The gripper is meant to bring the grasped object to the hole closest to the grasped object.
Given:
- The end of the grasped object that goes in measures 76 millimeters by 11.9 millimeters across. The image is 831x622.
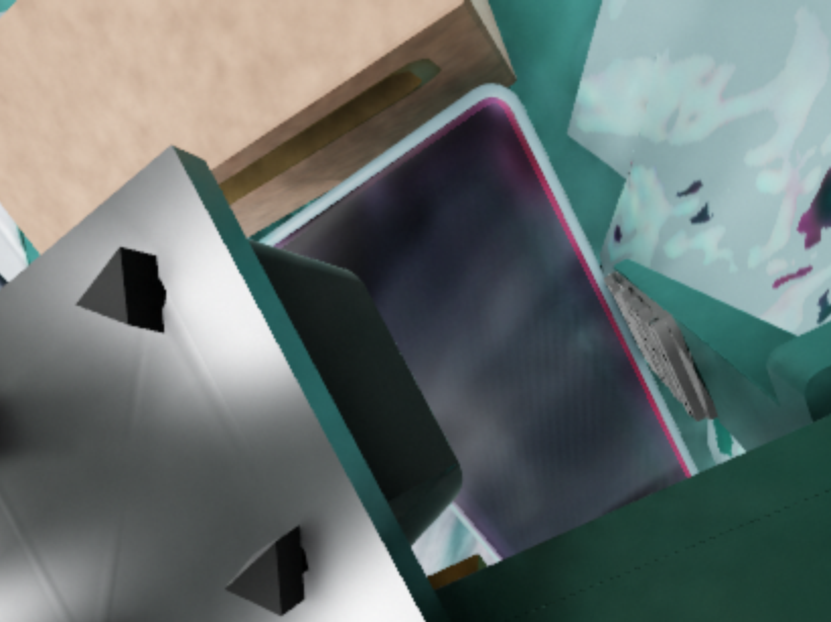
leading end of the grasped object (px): [363, 169]
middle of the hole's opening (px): [271, 166]
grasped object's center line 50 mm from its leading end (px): [477, 341]
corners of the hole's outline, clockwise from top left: [133, 240], [403, 67], [426, 82], [179, 235]
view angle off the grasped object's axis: 83.1 deg
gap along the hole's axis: 8.3 mm
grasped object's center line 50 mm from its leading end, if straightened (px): [458, 357]
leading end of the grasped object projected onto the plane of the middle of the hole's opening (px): [344, 132]
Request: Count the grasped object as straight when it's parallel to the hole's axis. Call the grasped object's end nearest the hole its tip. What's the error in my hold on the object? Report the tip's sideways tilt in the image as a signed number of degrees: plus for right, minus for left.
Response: -8.1°
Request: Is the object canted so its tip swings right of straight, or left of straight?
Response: Left
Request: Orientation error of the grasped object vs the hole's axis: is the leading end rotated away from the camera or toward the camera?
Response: toward
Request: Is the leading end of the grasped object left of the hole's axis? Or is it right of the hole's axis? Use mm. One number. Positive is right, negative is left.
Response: 18.0
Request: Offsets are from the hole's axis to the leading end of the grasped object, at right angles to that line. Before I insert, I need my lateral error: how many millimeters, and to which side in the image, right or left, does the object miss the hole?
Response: 18.0 mm, right
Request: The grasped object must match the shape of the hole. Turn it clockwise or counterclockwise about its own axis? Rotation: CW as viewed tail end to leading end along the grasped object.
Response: counterclockwise
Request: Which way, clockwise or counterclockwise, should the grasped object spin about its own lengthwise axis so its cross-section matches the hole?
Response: counterclockwise
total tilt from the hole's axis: 9.1 deg
